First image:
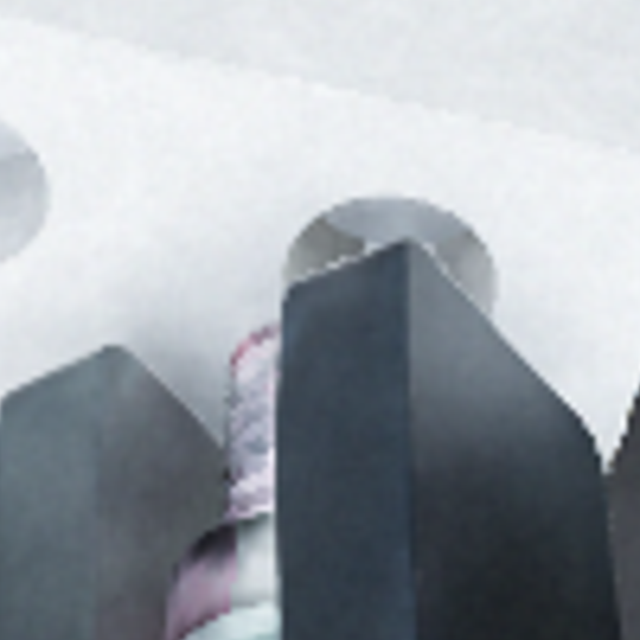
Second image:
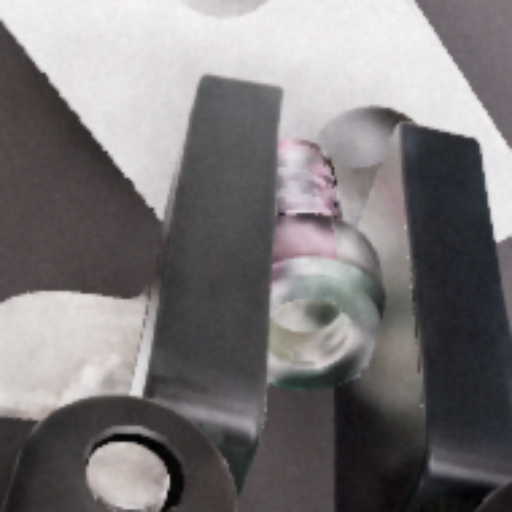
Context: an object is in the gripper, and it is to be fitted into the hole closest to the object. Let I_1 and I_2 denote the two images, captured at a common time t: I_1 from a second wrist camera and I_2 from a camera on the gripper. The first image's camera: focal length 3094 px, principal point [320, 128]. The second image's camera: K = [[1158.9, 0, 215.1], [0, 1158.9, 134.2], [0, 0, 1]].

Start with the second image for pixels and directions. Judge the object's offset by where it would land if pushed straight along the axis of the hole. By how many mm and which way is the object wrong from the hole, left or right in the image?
7 mm left
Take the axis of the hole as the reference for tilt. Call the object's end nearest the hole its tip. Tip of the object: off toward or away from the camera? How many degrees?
Toward, 4.5°
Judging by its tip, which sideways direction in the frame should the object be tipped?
Left
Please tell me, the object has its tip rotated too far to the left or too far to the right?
Too far to the right.
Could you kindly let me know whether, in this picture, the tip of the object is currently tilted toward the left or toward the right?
The tip is tilted toward the right.
